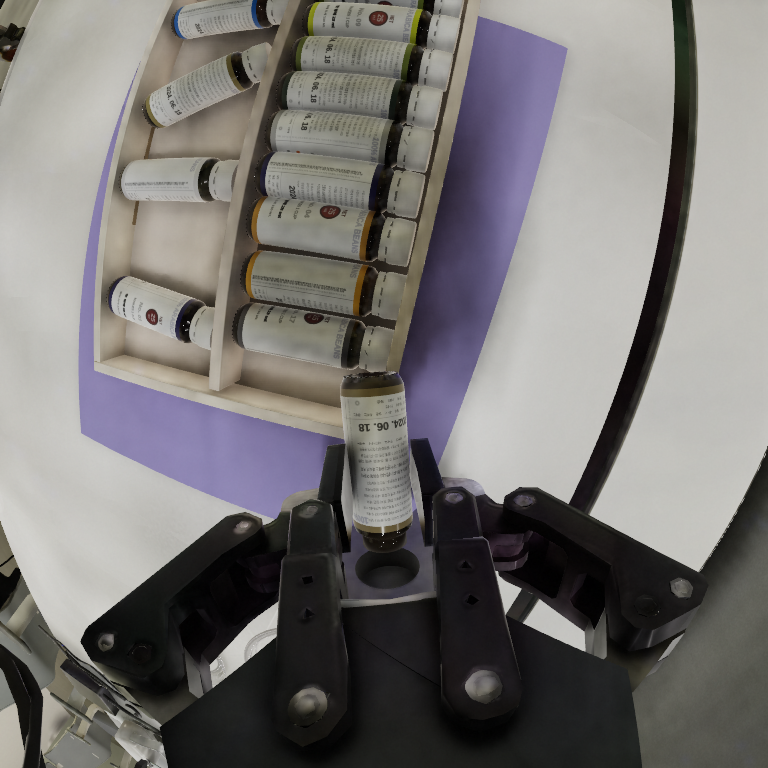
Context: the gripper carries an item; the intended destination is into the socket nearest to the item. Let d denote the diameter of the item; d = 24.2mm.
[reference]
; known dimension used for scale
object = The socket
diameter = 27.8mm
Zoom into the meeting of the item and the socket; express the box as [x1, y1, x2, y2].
[220, 330, 520, 630]
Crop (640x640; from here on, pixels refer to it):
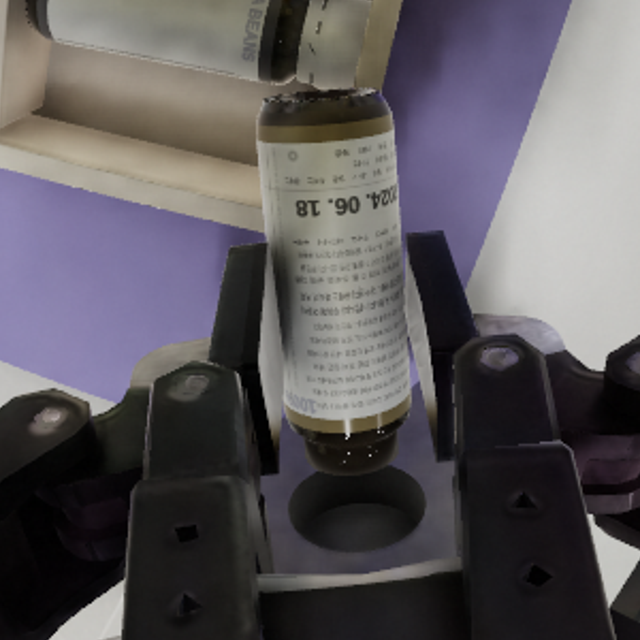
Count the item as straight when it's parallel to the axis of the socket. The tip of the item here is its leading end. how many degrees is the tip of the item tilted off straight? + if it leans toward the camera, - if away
+10°
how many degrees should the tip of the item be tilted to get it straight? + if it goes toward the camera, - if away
-10°
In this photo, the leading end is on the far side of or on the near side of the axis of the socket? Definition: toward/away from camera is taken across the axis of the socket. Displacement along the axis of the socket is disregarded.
Far side
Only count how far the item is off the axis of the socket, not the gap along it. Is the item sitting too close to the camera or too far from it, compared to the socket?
Too far
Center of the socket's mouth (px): (356, 504)
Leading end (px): (351, 452)
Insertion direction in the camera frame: [0.07, 0.96, 0.27]
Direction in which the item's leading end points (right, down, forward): [0.08, 0.99, 0.11]
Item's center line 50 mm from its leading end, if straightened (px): (332, 220)
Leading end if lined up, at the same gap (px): (352, 457)
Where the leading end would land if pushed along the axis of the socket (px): (356, 498)
